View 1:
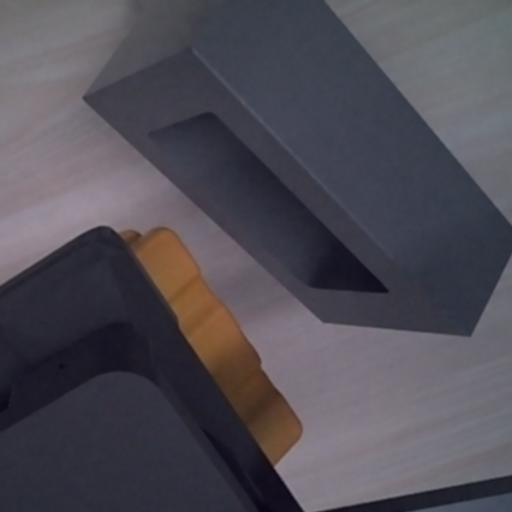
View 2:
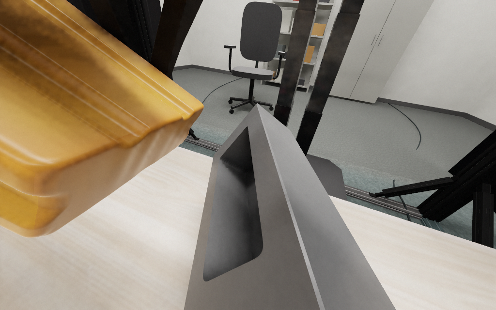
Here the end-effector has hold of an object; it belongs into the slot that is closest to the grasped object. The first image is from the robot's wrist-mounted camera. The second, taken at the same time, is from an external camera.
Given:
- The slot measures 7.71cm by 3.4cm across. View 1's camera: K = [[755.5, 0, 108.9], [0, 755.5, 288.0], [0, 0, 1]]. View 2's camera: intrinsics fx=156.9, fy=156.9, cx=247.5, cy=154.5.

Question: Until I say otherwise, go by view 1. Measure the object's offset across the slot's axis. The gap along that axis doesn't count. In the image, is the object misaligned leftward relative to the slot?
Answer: No
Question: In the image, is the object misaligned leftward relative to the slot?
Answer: No
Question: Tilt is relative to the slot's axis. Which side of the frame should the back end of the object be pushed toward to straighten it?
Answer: Right
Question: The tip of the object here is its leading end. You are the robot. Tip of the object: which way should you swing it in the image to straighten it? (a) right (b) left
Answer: b
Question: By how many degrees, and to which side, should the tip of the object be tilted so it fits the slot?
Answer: 15.1° to the left
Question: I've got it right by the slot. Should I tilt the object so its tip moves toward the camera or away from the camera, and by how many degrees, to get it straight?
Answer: Tip toward the camera, 5.4°
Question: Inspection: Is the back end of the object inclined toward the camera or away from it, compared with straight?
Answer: The back end is inclined 5.4° toward the camera.
